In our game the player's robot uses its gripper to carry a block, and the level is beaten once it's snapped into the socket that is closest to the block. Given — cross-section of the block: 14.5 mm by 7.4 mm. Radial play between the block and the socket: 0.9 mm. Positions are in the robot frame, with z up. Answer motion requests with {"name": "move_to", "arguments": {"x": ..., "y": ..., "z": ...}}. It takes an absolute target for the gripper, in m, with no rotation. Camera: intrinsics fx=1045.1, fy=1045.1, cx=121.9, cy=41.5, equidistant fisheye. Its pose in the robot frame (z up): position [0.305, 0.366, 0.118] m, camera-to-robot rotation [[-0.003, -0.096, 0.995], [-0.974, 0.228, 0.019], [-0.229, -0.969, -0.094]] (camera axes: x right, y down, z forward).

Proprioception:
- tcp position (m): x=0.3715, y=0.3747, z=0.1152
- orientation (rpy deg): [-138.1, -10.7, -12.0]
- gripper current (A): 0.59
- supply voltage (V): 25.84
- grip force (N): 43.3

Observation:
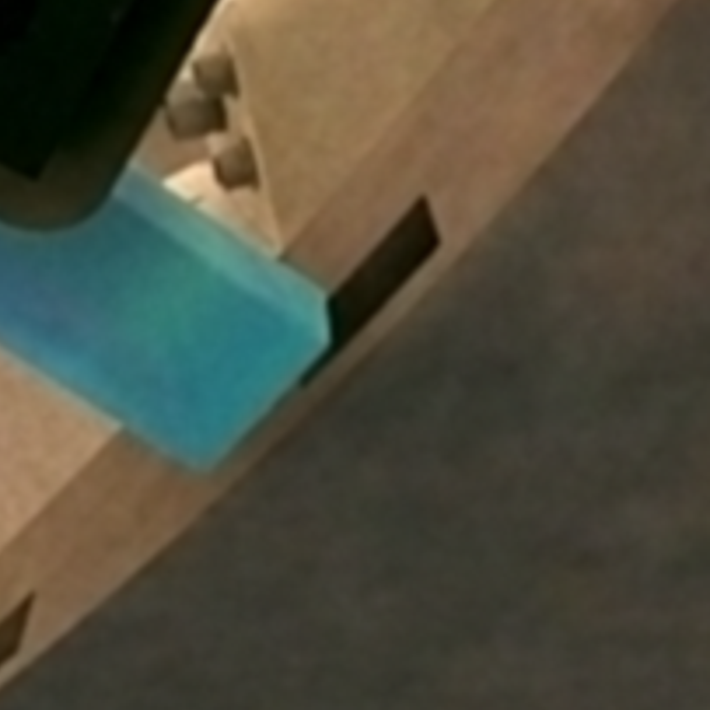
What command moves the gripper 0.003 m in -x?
{"name": "move_to", "arguments": {"x": 0.3685, "y": 0.3747, "z": 0.1152}}
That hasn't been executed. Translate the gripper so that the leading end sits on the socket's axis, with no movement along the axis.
{"name": "move_to", "arguments": {"x": 0.3780, "y": 0.3682, "z": 0.1210}}
